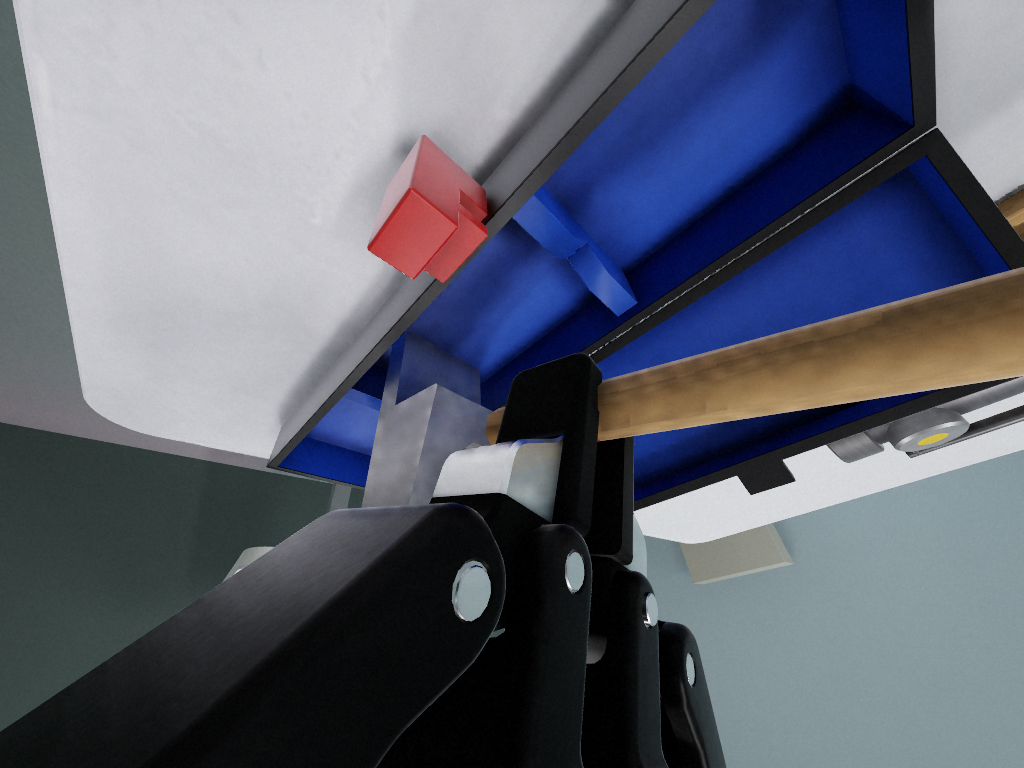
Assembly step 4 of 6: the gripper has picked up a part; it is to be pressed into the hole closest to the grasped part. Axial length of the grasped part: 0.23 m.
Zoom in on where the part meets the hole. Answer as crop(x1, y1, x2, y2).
crop(380, 370, 550, 540)
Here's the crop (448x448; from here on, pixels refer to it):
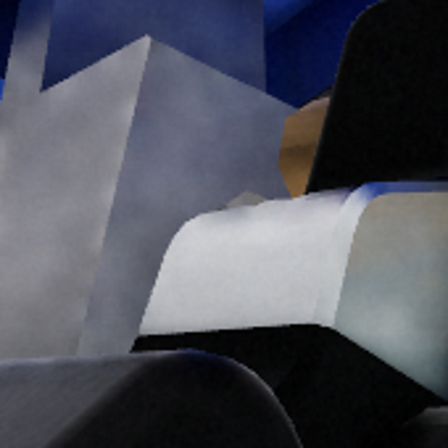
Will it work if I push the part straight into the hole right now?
Not yet. Tilt the part's rear end 4° toward the top of the picture and 4° toward the viewer, pivoting on its leading end. Shift the part 7.5 mm toward the bottom of the picture. Then slide it straight in.
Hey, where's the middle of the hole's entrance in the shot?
(256,253)
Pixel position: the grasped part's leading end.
(316,163)
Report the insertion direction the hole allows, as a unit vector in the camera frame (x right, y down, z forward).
[-0.69, 0.30, 0.66]
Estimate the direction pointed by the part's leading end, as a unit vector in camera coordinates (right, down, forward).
[-0.75, 0.24, 0.61]
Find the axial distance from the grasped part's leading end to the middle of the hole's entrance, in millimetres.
12.7 mm
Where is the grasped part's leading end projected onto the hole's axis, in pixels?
(333,235)
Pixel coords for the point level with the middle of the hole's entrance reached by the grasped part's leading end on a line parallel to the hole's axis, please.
(241,187)
